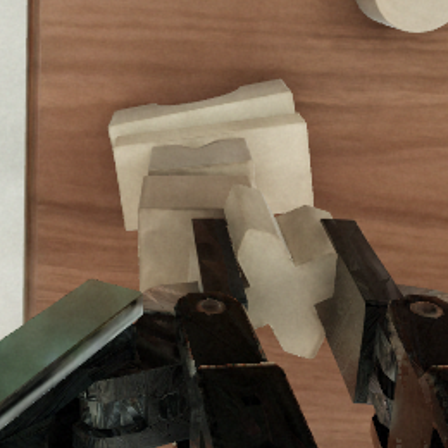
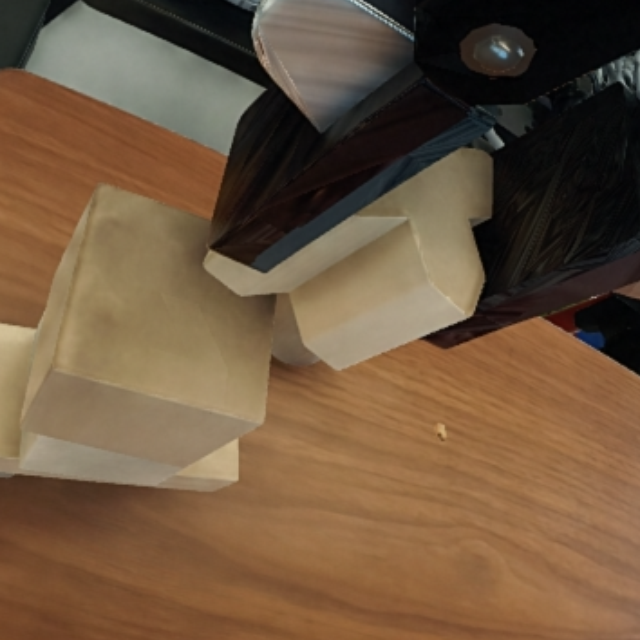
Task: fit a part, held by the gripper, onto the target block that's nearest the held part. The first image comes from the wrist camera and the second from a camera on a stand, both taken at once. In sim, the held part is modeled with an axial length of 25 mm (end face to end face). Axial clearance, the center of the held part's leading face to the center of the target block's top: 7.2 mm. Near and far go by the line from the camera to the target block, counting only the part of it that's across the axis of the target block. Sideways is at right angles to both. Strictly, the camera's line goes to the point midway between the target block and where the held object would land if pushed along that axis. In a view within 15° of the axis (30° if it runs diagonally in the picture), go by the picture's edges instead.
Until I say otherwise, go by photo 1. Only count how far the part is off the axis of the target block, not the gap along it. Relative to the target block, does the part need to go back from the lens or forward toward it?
Back from the lens, 6 mm.
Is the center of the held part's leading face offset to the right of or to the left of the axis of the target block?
right
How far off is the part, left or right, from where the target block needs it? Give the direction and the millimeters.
16 mm right
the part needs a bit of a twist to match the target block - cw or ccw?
ccw
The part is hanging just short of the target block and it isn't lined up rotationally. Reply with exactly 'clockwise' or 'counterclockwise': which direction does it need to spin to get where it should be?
counterclockwise
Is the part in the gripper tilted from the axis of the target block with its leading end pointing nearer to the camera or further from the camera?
nearer
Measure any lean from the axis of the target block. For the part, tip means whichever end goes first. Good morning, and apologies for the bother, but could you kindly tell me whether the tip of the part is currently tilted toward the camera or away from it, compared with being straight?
Toward
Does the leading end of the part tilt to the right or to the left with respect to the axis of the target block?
left
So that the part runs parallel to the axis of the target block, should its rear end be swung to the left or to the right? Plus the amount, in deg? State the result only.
2 degrees left
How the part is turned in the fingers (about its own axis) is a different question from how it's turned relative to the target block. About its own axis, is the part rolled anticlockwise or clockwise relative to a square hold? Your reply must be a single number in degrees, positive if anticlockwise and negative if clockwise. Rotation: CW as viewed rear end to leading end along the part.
-18
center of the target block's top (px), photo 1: (198, 264)
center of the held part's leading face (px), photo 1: (263, 242)
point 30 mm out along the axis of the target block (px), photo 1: (201, 319)
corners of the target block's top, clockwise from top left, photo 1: (136, 208), (260, 207), (258, 319), (139, 317)
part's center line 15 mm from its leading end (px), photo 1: (273, 272)
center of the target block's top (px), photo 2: (179, 298)
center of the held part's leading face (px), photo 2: (307, 257)
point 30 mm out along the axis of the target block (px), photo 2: (289, 175)
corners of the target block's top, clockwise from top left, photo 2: (98, 178), (285, 243), (266, 425), (49, 369)
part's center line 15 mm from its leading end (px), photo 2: (374, 213)
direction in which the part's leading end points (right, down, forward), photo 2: [-0.55, 0.18, 0.82]
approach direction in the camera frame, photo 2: [-0.51, 0.26, 0.82]
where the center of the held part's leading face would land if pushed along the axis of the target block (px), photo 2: (282, 279)
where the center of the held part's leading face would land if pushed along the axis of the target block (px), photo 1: (260, 232)
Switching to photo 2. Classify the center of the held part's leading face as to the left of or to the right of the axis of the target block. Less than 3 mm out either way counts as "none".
right
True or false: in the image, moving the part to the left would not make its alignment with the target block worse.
True
